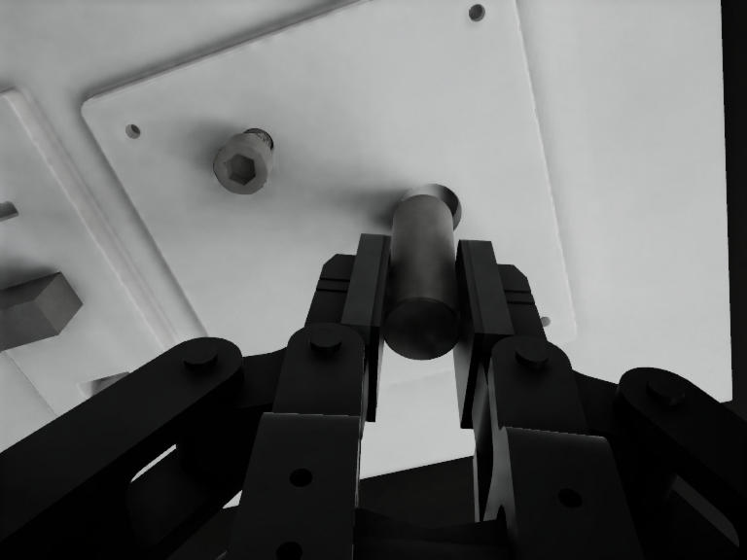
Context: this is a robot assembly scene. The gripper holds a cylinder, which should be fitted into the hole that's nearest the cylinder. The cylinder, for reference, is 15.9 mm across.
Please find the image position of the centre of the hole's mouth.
(429, 213)
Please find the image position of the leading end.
(422, 220)
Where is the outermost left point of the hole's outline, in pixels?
(398, 218)
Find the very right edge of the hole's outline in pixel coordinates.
(461, 208)
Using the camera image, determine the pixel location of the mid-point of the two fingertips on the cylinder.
(421, 290)
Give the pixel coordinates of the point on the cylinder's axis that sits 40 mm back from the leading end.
(421, 305)
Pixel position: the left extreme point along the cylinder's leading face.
(393, 224)
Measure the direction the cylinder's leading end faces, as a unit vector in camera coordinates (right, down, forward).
[0.08, -0.54, 0.84]
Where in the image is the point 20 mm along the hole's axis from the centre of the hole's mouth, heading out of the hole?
(434, 246)
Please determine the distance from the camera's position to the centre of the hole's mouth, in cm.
16.5 cm
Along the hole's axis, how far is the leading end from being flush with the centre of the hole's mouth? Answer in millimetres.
3.3 mm
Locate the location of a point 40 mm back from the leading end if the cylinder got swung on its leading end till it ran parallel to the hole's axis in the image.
(432, 300)
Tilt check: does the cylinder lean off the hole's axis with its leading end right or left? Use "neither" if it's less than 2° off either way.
right
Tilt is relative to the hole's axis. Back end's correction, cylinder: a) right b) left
a
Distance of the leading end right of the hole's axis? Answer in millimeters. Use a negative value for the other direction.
-2.1
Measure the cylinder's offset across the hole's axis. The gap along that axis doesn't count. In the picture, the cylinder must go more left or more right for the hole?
More right
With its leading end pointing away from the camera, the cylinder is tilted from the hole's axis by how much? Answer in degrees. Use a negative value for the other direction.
-1
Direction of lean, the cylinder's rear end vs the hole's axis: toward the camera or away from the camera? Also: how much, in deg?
away, 1°
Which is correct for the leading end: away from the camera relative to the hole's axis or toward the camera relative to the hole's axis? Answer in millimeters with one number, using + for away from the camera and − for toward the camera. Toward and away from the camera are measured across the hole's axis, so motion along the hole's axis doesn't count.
0.3
